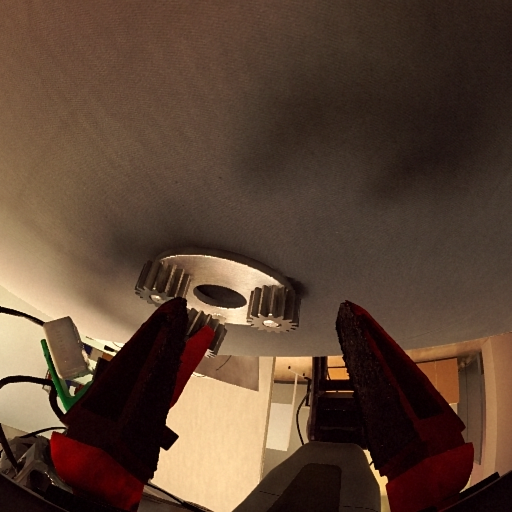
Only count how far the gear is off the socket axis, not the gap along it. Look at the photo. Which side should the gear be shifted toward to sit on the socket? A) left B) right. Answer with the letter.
B

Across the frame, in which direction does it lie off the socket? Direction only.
left

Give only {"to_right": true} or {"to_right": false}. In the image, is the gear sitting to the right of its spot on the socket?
{"to_right": false}

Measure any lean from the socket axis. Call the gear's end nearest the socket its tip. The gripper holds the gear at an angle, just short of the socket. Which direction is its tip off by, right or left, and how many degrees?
Right, 12.6 degrees

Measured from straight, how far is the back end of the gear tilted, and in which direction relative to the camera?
4.3°, toward the camera

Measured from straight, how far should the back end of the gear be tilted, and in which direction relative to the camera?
4.3°, away from the camera

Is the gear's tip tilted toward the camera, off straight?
No.
